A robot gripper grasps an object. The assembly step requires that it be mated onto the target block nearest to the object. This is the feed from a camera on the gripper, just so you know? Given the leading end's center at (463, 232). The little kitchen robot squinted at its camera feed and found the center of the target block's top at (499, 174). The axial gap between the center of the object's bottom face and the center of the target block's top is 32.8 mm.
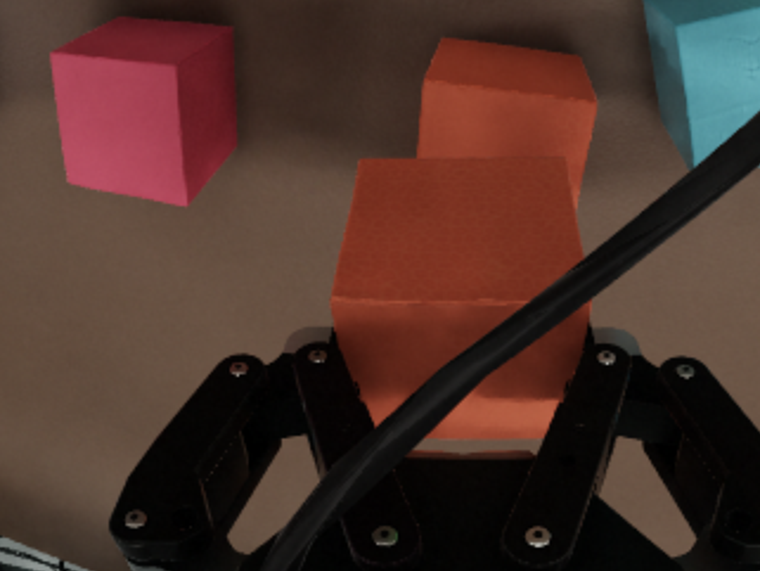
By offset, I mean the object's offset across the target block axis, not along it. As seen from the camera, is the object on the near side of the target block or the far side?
far
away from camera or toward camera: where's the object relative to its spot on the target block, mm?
away from camera, 5.0 mm
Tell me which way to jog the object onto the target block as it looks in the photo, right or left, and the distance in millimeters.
Right, 10.6 millimeters
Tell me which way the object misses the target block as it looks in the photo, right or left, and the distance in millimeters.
Left, 10.6 millimeters
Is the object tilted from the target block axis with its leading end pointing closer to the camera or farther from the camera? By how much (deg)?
Closer, 10°
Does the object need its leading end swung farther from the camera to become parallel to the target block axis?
Yes
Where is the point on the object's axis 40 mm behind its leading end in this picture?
(463, 328)
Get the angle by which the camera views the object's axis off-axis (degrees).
42°
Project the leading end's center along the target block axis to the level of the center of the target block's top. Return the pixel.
(469, 184)
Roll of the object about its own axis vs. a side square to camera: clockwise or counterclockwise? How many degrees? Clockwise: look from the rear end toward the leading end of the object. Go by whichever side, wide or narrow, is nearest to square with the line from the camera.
0°
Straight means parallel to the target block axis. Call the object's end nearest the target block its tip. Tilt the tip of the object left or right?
Right
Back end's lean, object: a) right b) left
a
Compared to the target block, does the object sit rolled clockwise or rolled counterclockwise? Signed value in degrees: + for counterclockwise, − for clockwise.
6
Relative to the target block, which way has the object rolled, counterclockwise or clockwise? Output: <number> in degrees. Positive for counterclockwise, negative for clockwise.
6
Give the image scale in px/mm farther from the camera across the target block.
2.5
